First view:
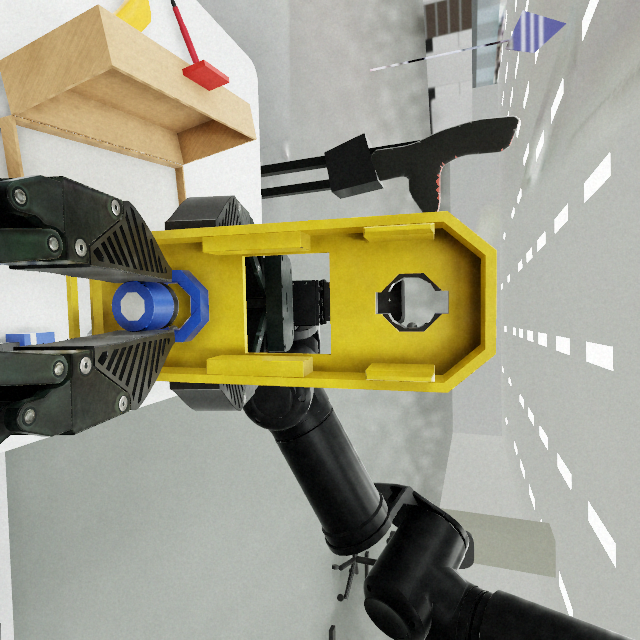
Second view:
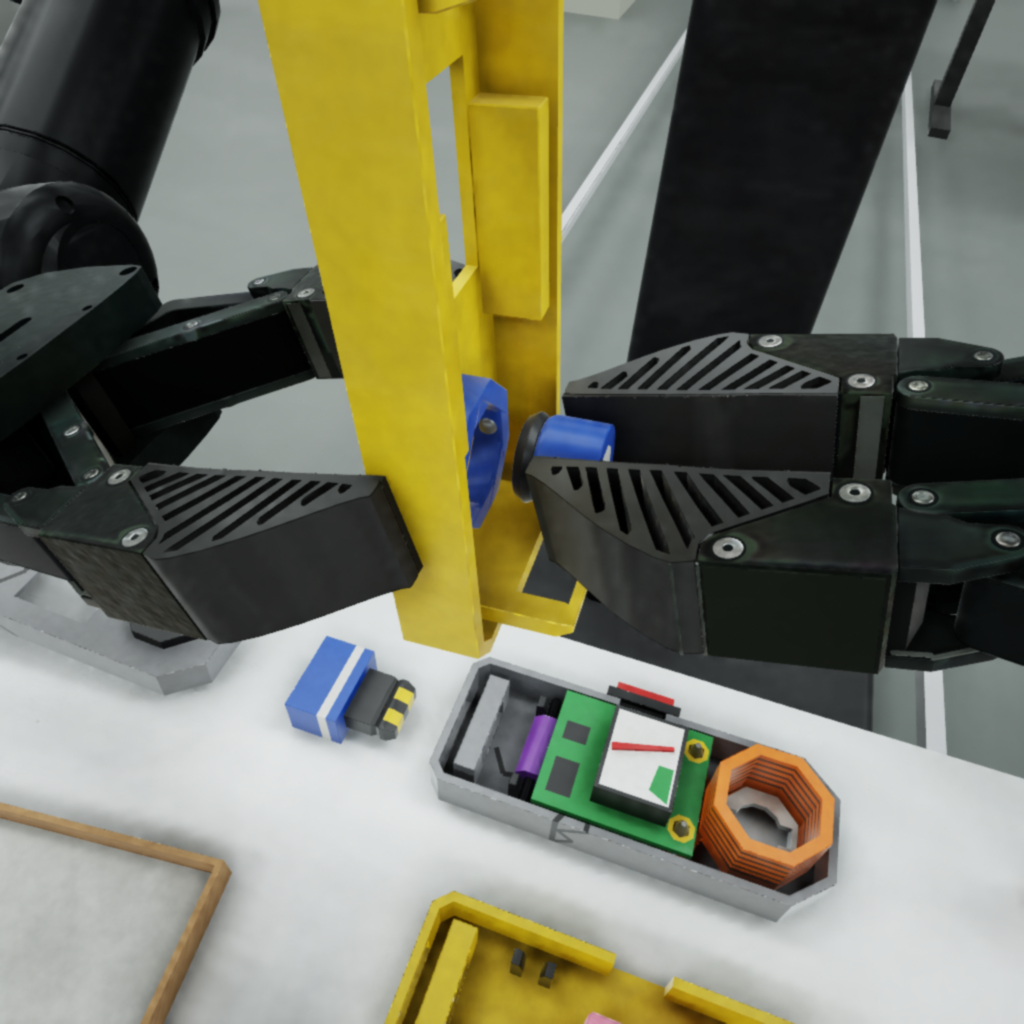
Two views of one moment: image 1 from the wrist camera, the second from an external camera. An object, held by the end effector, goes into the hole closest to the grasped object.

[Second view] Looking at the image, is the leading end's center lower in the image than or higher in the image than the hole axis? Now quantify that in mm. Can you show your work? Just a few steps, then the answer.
Leading end at (524, 455), hole at (485, 457)
Gap along the axis ≈ 10.3 mm
Pushed straight in, it lands at (483, 448)
Its miss has a component of 8.8 px up in the image
Scale that way ≈ 4.12 px/mm
Offset = 8.8 / 4.12 = 2.1 mm
=> Higher, 2.1 mm
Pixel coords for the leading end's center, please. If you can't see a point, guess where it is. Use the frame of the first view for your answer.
(161, 305)
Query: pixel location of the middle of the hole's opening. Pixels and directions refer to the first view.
(168, 306)
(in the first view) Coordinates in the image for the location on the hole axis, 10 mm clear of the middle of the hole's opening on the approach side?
(155, 306)
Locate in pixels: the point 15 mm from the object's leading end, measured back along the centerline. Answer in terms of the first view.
(139, 306)
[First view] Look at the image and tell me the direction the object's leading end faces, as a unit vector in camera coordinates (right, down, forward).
[0.27, -0.05, 0.96]
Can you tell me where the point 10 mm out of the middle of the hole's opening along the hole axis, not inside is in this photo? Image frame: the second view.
(524, 464)
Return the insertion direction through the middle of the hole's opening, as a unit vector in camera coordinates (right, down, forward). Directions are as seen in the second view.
[-0.95, -0.19, 0.24]
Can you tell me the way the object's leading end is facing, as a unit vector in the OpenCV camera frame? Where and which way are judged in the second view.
[-0.95, -0.21, 0.24]
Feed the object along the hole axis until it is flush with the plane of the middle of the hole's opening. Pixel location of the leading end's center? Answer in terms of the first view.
(174, 305)
